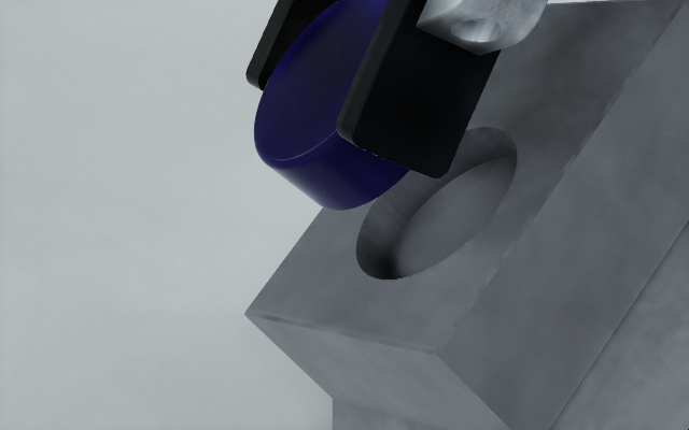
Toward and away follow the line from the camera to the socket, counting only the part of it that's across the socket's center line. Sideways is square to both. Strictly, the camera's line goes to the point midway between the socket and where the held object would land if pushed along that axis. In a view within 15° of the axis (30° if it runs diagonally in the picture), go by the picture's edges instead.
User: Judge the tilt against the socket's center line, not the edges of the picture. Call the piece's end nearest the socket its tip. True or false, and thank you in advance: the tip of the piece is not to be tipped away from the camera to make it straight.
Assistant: True

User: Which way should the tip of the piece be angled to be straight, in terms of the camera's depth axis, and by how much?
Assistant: Toward the camera, 3°

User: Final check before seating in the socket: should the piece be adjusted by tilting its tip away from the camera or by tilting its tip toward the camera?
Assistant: It should be adjusted by tilting its tip 3° toward the camera.

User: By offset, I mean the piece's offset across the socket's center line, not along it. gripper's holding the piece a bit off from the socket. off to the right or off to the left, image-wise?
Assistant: to the right

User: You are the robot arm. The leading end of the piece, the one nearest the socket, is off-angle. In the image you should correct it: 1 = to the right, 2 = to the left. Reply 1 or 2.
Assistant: 2

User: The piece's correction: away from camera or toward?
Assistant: Away from the camera.

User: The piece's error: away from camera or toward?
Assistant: Toward the camera.
